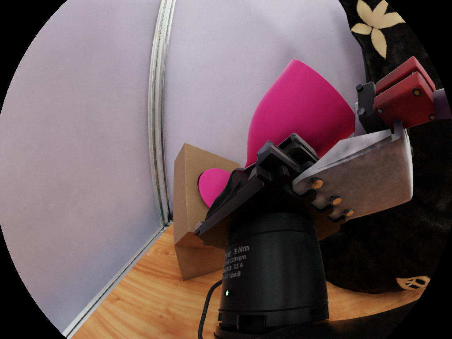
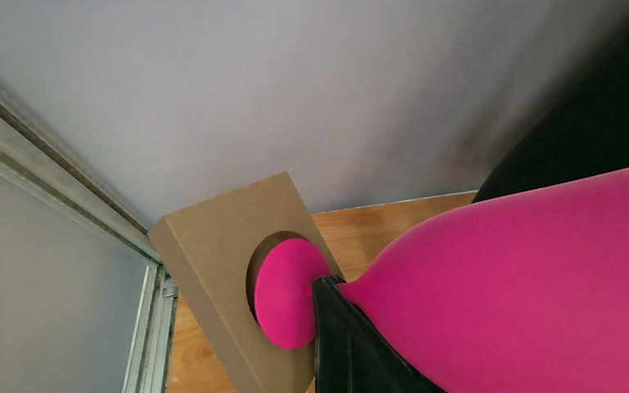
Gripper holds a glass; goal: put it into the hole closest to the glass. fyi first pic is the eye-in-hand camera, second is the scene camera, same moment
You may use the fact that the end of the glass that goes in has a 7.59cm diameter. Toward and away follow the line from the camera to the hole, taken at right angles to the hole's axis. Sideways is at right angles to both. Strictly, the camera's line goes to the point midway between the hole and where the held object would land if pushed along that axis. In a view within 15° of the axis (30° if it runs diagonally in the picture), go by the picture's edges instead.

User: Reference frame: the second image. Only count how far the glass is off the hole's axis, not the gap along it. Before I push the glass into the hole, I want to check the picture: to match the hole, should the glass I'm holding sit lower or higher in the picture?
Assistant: higher
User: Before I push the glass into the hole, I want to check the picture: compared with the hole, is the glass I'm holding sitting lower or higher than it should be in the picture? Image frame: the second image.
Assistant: lower
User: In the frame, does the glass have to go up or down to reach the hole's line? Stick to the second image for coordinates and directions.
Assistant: It has to go up in the frame.
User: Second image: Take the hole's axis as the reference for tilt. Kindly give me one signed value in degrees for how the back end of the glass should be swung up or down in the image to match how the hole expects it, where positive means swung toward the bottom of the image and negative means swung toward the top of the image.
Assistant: -6°
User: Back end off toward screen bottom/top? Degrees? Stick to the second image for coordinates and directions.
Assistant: Toward screen bottom, 6°
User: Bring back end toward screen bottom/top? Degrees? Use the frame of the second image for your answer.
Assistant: Toward screen top, 6°
